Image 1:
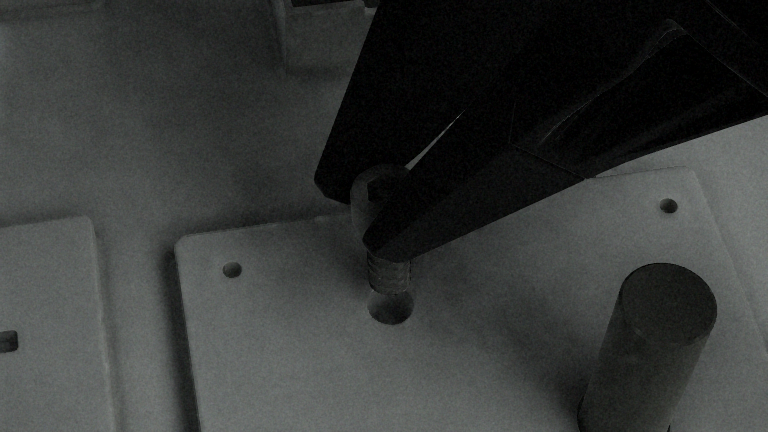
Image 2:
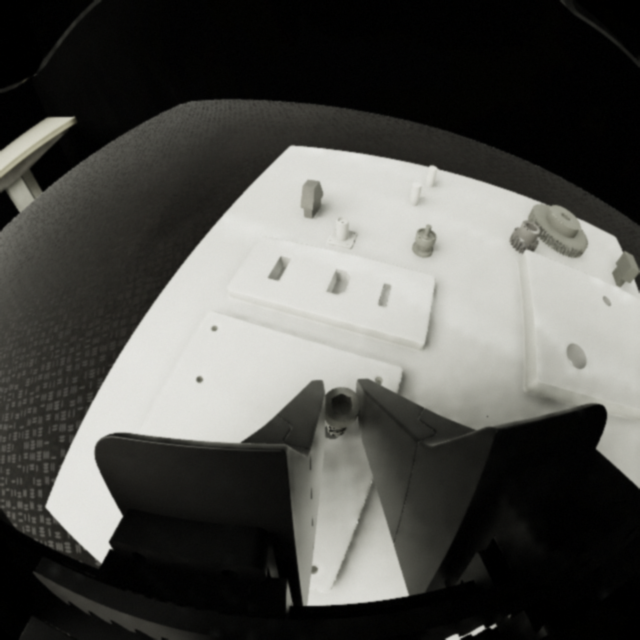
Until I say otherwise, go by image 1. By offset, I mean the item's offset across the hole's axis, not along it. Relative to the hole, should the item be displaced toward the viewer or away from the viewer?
Toward the viewer
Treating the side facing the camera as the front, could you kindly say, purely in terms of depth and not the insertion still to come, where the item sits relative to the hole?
Behind it
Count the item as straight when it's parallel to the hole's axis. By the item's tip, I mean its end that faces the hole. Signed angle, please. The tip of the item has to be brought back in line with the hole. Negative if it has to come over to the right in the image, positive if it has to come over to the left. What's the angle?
4°
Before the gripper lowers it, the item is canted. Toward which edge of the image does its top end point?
Left
